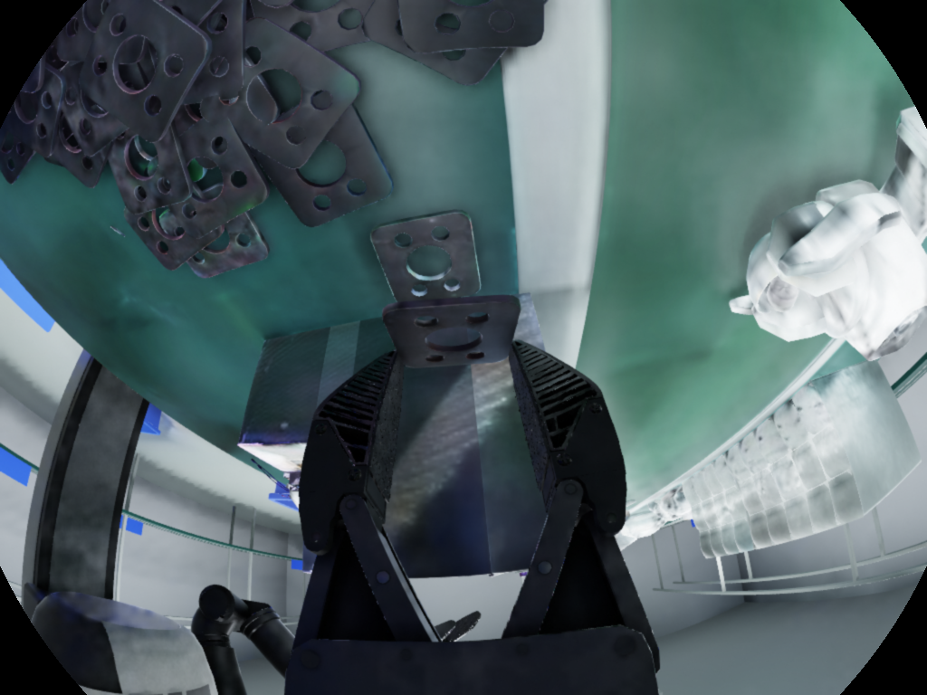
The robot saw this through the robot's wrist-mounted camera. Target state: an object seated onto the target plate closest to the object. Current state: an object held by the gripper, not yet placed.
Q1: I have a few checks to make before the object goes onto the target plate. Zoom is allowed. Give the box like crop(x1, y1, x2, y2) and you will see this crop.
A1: crop(320, 150, 590, 420)
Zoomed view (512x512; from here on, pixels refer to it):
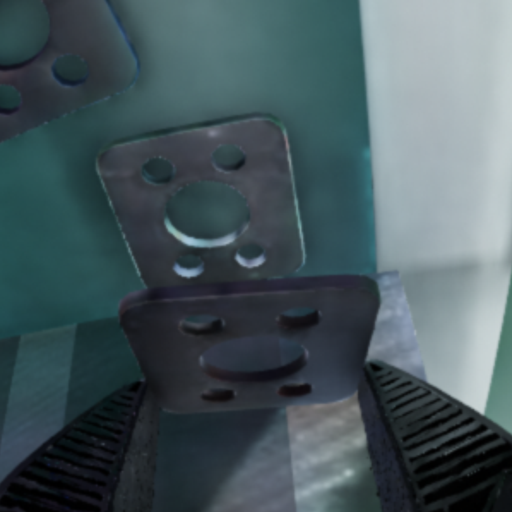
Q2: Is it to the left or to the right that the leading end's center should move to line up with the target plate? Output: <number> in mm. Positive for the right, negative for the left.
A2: -10.1
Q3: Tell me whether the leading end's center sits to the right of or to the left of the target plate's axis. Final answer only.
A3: Right
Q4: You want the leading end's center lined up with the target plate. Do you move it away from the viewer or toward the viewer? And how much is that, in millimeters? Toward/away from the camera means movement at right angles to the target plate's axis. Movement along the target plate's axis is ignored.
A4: Away, 5.7 mm
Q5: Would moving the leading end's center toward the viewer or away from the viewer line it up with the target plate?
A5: Away
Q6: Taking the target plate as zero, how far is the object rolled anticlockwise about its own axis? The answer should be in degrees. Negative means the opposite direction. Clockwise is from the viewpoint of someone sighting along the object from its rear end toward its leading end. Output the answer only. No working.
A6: -7
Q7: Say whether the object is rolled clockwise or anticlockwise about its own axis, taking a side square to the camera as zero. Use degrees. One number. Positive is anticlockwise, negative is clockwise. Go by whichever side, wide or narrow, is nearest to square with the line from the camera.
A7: 0
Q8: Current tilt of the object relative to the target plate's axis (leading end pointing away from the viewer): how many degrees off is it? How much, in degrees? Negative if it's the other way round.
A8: -13
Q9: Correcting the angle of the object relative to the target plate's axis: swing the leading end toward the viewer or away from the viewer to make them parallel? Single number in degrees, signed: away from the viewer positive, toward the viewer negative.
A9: 13
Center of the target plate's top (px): (207, 215)
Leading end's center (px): (253, 349)
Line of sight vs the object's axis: 64°
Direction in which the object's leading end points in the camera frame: [-0.07, -0.91, 0.40]
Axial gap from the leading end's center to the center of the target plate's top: 54.0 mm
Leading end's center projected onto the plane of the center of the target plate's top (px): (242, 198)
